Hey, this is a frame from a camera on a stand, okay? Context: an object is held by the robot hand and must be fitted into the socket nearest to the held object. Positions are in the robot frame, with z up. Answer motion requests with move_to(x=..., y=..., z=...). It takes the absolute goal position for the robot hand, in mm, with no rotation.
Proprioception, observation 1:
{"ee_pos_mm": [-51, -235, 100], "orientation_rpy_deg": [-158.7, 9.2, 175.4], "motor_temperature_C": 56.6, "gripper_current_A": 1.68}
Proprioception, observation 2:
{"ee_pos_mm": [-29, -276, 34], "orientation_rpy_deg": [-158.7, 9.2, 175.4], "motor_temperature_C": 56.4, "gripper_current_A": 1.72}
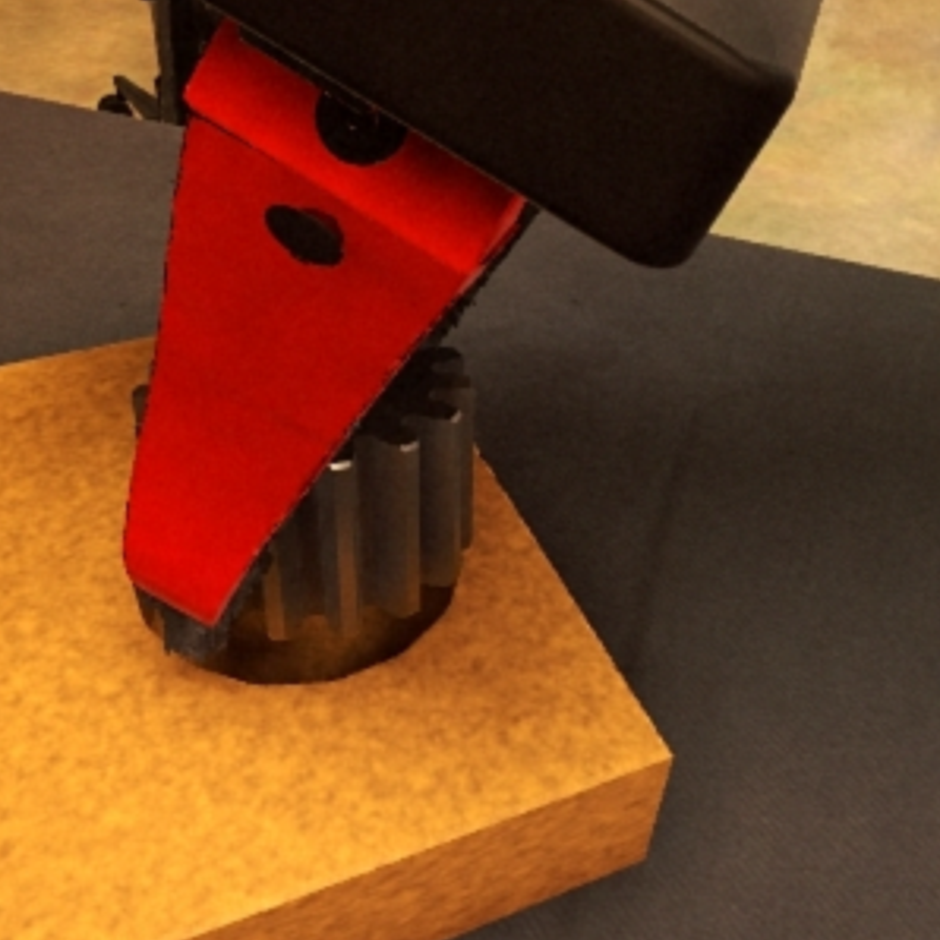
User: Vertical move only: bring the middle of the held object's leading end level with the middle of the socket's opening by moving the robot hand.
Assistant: move_to(x=-29, y=-276, z=30)
